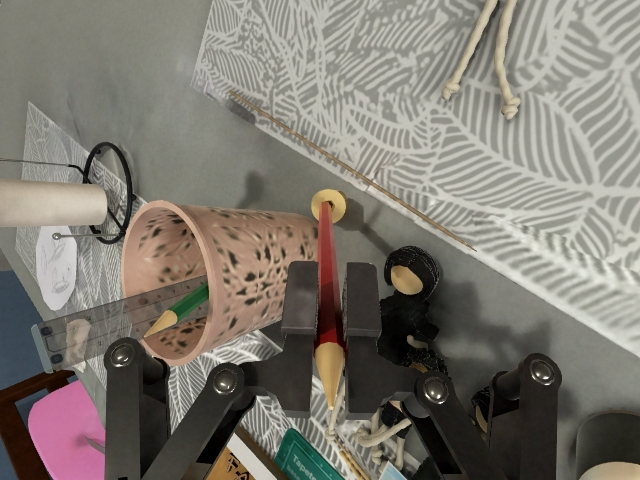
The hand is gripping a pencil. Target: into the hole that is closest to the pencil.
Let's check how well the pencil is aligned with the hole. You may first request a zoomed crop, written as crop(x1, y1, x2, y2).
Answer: crop(270, 150, 370, 250)
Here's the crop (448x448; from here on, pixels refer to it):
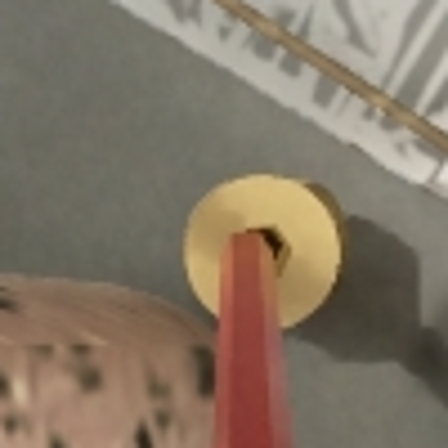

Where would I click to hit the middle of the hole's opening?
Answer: (262, 253)

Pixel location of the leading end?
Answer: (246, 252)

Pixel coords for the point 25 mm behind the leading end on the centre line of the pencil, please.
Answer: (248, 294)

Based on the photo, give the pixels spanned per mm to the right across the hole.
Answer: 7.0

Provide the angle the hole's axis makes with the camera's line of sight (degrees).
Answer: 3.7

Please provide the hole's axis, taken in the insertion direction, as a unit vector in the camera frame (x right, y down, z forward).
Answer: [-0.03, -0.13, 0.99]

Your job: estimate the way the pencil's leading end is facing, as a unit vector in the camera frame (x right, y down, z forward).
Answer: [0.01, -0.30, 0.95]

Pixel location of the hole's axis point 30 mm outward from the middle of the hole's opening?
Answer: (275, 262)

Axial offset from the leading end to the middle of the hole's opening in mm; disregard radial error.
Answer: Unclear from nearly end-on: about 0 to 16 mm. A side view would settle it.

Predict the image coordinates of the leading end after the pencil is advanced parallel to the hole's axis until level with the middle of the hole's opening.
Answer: (245, 251)

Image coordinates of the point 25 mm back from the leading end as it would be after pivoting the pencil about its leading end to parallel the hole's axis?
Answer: (255, 259)

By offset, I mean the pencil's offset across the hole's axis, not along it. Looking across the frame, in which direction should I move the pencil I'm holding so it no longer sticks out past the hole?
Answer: To the right.

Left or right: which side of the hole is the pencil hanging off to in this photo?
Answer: left

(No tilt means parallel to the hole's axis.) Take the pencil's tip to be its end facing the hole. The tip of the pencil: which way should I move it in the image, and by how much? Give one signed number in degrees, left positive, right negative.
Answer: 2.1°

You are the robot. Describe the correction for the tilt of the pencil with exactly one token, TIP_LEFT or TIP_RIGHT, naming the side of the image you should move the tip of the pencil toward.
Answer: TIP_LEFT

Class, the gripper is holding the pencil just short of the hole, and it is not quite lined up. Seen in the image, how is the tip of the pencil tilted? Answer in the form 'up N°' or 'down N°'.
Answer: up 10.2°

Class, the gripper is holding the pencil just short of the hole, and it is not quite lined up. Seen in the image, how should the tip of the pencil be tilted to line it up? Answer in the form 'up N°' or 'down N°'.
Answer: down 10.2°
